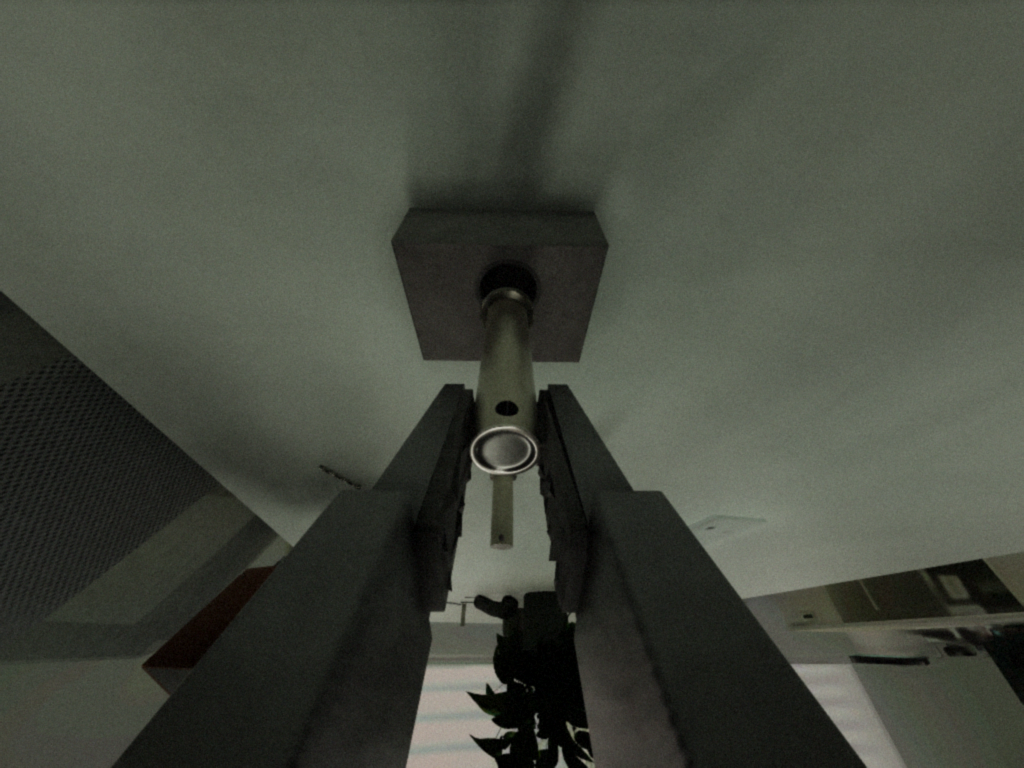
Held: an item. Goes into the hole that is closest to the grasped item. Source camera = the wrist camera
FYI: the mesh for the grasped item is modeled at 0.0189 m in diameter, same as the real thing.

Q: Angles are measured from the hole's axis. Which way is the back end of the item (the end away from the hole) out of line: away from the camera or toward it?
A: Toward it
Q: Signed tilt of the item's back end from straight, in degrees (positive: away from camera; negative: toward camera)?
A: -13°
